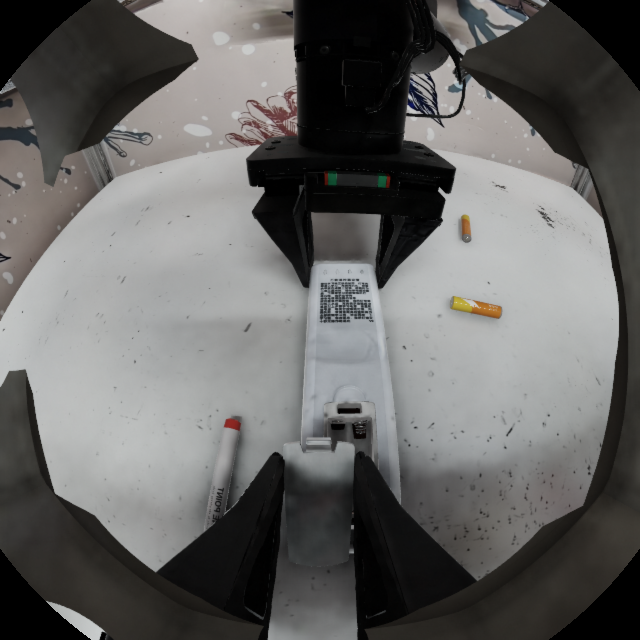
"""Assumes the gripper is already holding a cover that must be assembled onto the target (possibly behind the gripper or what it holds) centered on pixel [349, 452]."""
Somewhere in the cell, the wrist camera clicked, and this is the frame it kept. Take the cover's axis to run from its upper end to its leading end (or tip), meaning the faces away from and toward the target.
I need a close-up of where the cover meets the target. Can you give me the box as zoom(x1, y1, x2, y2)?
zoom(120, 290, 460, 630)
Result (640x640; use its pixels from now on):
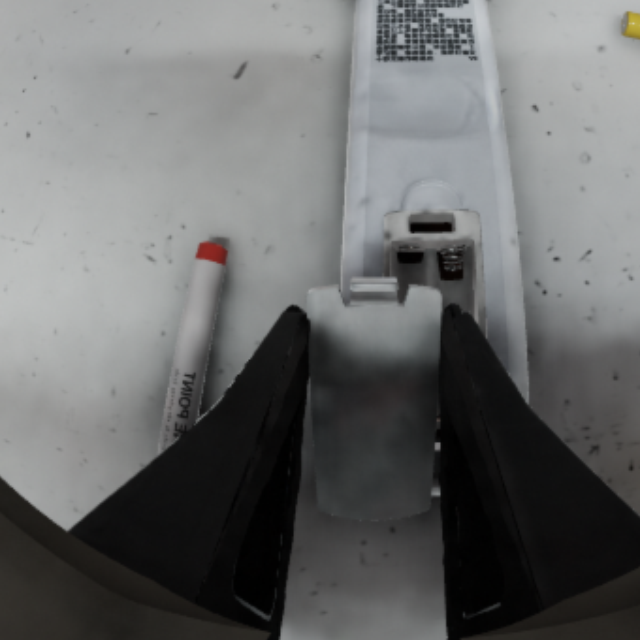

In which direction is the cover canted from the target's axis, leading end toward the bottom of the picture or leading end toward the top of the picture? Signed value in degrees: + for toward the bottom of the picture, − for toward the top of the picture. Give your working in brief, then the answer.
Leading end at (373, 280)
10 mm back along its center line: (374, 298)
If it were straight, that would be at (372, 270)
The difference has a component of 26.7 px toward the bottom of the picture
At about 5.23 px/mm, that's 26.7 / 5.23 = 5.1 mm
Its upper end leans asin(5.1 / 10) = 31° that way, so its leading end points toward the top of the picture
=> -31

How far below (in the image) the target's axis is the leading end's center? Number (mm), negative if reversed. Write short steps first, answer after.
Leading end at (373, 280), target at (431, 305)
Gap along the axis ≈ 25.1 mm
Pushed straight on, it lands at (376, 299)
Its miss has a component of 7.3 px toward the top of the picture
Scale that way ≈ 3.88 px/mm
Offset = 7.3 / 3.88 = 1.9 mm
=> -1.9

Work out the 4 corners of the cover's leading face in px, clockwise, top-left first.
(351, 275), (395, 275), (395, 285), (351, 285)

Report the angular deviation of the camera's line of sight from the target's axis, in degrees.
9°

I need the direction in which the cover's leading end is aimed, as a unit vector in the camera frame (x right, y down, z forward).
[-0.02, 0.09, 1.00]
